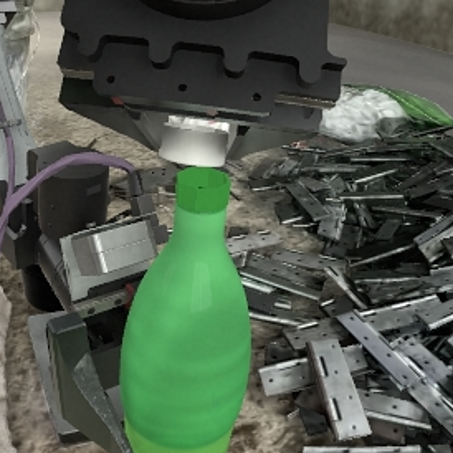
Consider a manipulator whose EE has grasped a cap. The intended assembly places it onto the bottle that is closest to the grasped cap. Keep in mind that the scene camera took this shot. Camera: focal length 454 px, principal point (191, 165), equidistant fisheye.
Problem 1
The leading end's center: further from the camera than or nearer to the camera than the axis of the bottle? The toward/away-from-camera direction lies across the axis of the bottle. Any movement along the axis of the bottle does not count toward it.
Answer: Further
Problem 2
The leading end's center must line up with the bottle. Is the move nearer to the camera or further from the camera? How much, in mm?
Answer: Nearer, 6.5 mm
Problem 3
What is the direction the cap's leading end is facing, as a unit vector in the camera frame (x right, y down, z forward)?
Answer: [-0.14, 0.98, 0.17]
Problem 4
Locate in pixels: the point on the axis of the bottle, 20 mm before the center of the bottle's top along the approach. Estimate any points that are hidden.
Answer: (207, 135)
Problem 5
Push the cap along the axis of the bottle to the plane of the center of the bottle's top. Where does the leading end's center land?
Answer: (190, 170)
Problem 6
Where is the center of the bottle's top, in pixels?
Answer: (203, 177)
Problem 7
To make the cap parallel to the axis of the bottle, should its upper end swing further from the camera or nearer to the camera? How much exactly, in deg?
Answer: Nearer, 13 deg
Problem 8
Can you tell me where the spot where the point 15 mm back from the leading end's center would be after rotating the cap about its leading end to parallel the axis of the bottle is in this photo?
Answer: (193, 128)
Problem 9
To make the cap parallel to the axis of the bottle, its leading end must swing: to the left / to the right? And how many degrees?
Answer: Right, 3 deg
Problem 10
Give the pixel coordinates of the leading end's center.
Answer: (191, 160)
